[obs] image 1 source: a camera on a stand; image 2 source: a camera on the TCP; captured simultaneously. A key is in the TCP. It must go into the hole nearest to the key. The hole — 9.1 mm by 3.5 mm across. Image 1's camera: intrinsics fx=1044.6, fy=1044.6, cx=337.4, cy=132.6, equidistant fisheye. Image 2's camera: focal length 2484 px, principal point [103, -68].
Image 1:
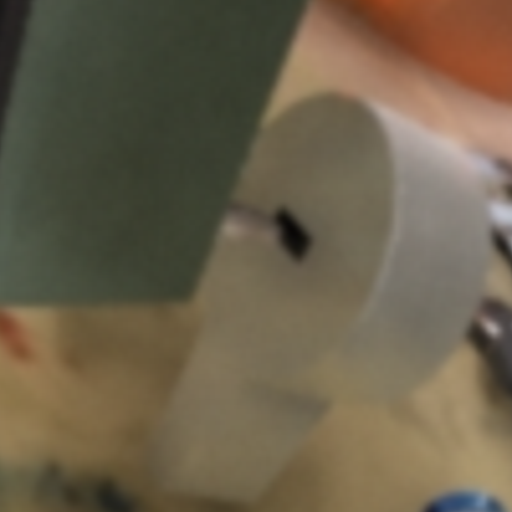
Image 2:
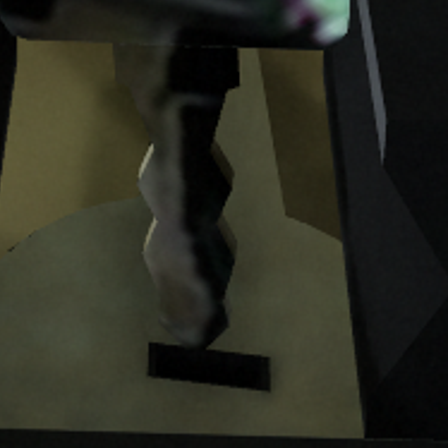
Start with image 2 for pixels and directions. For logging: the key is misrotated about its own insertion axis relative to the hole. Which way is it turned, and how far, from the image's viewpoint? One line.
clockwise 5 degrees
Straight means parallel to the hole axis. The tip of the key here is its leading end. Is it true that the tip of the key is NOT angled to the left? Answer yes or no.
yes
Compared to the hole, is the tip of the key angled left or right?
Right.
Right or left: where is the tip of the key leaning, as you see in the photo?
right
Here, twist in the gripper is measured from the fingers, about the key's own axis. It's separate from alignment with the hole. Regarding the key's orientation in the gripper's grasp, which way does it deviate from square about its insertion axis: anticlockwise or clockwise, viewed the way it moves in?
Clockwise
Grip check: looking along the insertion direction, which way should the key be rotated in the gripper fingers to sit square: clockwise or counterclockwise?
Counterclockwise
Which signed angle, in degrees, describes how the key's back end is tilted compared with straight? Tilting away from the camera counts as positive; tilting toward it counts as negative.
-3°
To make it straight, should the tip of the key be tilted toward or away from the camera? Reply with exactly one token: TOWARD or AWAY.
TOWARD
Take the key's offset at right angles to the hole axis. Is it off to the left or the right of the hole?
left
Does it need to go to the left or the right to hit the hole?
right
